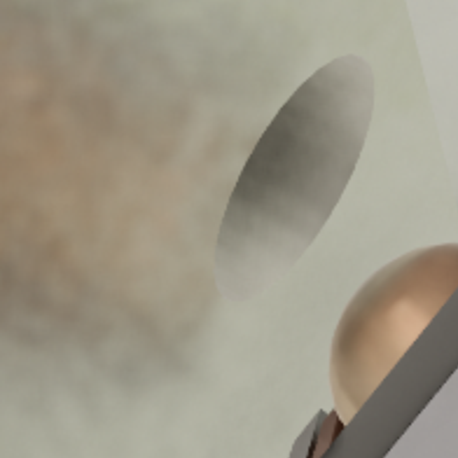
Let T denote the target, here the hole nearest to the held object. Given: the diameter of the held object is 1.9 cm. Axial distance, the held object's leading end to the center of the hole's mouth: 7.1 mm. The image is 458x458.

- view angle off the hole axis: 69.2°
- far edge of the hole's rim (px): (336, 205)
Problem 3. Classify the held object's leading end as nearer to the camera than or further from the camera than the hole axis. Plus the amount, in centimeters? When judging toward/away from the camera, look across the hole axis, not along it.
further, 0.62 cm
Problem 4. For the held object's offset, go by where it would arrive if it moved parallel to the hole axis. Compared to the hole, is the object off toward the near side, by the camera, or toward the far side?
Toward the far side, 6.2 mm.
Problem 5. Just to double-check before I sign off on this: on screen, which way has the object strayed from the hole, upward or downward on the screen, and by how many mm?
Downward, 4.3 mm
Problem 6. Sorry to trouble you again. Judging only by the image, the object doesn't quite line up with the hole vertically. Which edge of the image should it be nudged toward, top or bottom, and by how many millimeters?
Top, 4.3 mm
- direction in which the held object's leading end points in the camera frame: [-0.68, -0.66, 0.31]
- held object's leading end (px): (368, 285)
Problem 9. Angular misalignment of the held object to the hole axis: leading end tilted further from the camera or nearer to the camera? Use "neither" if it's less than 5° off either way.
neither
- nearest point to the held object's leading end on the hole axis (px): (375, 224)
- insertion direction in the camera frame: [-0.82, -0.48, 0.30]
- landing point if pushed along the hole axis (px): (293, 242)
